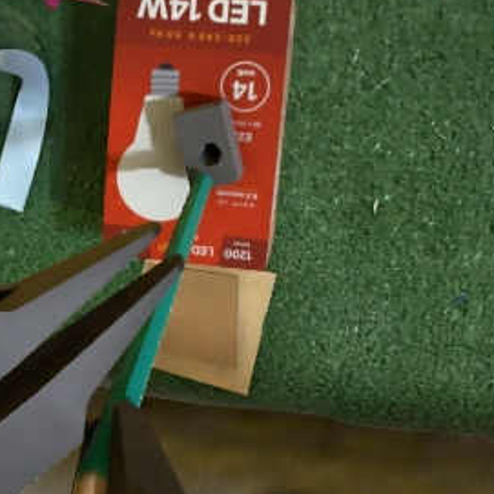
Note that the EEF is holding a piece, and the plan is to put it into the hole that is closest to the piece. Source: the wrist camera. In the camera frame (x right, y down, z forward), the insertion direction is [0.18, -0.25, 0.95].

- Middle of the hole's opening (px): [209, 154]
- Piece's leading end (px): [202, 181]
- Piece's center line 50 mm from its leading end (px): [183, 236]
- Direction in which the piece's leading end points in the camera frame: [0.17, -0.42, 0.89]
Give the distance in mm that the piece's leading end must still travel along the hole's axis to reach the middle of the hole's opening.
Unclear when looking along the axis: probably 0 to 26 mm. A side view would help.
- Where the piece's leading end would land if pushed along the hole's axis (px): [205, 178]
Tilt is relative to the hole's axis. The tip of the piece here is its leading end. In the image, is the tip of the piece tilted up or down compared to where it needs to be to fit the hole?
up
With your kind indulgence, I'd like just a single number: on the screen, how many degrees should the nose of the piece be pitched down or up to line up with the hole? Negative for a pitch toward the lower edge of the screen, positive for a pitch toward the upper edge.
-10.3°
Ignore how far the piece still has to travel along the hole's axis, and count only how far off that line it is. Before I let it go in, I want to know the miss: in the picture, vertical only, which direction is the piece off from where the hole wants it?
Down
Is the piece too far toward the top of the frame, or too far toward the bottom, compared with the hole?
Too far toward the bottom
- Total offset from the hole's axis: 9.6 mm
